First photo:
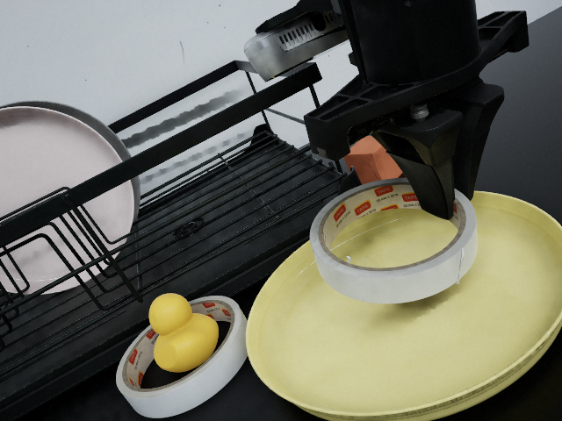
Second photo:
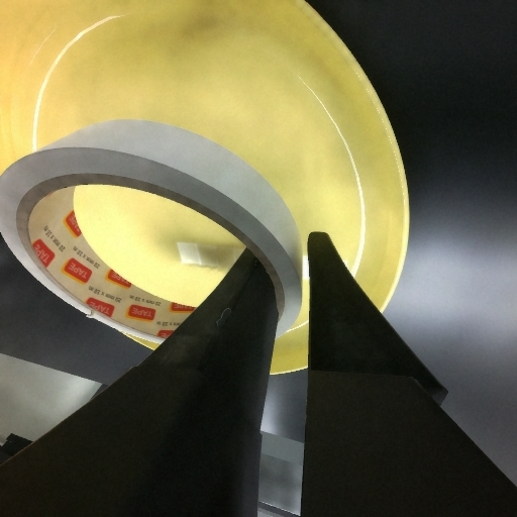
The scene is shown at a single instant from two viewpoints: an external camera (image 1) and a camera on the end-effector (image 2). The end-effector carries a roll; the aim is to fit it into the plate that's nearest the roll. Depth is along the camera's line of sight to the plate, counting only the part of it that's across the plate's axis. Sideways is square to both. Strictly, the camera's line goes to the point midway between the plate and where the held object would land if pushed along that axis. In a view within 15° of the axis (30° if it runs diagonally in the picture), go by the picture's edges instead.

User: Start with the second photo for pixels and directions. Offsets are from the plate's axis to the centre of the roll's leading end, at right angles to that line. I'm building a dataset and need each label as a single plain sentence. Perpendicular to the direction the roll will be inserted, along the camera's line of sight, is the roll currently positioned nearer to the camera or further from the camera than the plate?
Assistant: It is positioned nearer to the camera.
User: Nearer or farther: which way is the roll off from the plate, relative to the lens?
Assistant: Nearer
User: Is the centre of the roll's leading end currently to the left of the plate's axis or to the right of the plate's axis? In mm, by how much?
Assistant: 2 mm right
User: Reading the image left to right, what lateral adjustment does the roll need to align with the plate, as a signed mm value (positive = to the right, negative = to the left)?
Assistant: -2 mm
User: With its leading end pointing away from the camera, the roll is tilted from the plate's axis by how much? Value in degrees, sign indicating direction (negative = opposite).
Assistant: -3
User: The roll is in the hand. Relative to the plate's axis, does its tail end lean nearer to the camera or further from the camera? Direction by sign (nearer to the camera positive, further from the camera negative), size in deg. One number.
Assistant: -3
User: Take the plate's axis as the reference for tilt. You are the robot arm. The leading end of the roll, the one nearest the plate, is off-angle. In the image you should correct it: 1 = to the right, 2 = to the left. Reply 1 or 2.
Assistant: 1
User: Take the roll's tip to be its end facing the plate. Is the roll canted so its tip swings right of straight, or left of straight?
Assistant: Left
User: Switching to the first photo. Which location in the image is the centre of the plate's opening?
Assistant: (391, 278)
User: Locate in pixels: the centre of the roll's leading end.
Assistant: (394, 247)
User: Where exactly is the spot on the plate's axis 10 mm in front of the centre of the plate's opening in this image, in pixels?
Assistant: (385, 264)
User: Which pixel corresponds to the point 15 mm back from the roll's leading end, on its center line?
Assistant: (391, 227)
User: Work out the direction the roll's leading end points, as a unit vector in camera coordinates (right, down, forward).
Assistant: [0.25, 0.80, 0.54]
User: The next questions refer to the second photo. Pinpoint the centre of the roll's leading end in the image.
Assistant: (181, 254)
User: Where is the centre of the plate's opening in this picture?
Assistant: (174, 256)
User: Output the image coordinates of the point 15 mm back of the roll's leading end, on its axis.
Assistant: (165, 285)
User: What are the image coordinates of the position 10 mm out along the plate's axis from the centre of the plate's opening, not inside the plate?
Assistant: (161, 269)
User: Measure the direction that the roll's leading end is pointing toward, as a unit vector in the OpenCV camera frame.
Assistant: [0.14, -0.71, 0.69]
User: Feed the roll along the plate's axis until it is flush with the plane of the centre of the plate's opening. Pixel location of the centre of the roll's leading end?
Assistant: (193, 241)
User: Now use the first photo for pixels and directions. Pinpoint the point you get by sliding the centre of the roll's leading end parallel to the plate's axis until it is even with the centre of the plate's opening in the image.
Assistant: (400, 261)
